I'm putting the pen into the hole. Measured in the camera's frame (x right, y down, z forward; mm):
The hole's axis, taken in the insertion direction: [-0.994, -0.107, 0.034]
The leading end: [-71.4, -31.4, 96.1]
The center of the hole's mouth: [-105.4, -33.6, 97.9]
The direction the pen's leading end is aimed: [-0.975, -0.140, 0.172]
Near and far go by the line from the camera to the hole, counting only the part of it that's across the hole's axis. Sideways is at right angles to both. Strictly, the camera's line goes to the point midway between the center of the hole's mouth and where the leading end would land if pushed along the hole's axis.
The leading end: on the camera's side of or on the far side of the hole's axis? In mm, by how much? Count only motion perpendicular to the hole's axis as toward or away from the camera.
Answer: camera's side, 0.3 mm
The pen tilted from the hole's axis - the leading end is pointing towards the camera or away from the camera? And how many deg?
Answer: away, 8 degrees
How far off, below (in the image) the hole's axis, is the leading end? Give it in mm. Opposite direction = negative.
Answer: -1.5
